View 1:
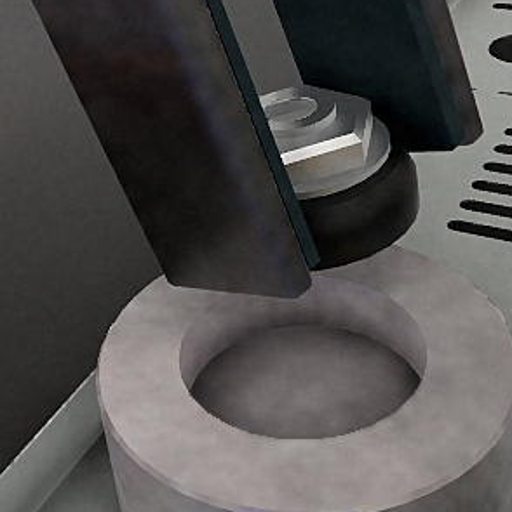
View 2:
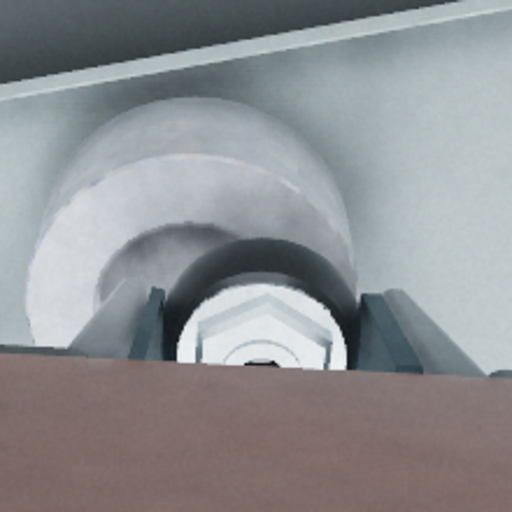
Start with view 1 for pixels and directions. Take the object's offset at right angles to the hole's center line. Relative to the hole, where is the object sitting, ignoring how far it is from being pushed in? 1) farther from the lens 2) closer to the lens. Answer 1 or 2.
1

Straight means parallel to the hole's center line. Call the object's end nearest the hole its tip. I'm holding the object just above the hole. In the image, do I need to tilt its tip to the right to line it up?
No

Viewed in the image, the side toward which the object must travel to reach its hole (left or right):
Left

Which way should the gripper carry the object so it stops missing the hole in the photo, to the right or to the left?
It should carry it to the left.
